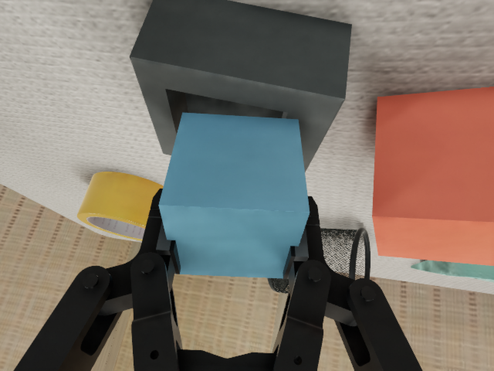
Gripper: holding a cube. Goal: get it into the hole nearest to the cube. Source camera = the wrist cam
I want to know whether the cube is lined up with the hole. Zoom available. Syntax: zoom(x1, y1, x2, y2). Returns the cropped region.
zoom(110, 50, 400, 340)
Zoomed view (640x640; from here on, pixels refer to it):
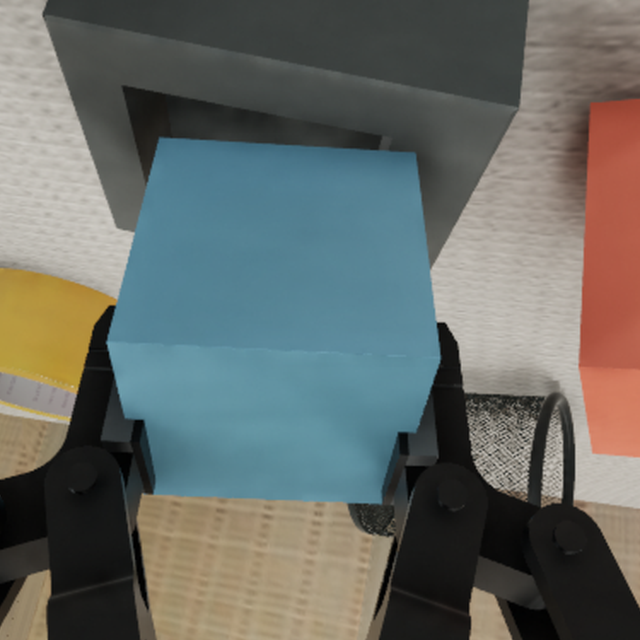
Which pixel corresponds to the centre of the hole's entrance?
[255, 183]
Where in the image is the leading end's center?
[283, 236]
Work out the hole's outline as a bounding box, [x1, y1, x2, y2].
[121, 84, 392, 257]
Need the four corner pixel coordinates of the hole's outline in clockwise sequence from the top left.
[121, 84], [392, 137], [355, 257], [153, 217]
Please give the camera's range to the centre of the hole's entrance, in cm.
17.2 cm
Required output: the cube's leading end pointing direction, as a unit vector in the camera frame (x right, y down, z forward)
[0.02, -0.76, 0.65]
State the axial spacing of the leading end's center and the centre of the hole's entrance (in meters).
0.012
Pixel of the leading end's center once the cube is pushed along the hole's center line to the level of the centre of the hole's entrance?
[293, 189]
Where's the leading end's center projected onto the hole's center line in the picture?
[244, 230]
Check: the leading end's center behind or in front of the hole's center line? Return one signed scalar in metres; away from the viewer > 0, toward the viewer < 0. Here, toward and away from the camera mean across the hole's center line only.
-0.001
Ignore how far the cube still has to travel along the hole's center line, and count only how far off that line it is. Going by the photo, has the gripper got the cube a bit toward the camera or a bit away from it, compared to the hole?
A bit toward the camera, 1 mm.
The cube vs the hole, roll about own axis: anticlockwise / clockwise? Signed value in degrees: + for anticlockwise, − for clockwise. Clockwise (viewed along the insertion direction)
2.6
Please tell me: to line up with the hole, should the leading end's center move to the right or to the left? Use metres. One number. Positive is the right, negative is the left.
-0.009
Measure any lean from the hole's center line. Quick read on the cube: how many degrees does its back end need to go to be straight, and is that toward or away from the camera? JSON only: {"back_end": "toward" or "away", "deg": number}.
{"back_end": "away", "deg": 18.9}
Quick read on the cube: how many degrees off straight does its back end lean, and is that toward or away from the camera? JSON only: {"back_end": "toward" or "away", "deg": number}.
{"back_end": "toward", "deg": 18.9}
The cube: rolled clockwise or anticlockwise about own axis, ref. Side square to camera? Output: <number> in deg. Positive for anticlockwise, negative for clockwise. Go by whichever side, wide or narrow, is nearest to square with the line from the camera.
0.3
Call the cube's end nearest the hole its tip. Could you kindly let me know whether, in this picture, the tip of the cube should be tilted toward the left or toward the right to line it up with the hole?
The tip should be tilted toward the right.
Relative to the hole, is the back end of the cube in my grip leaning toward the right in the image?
Yes
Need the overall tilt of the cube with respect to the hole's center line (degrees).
19.8
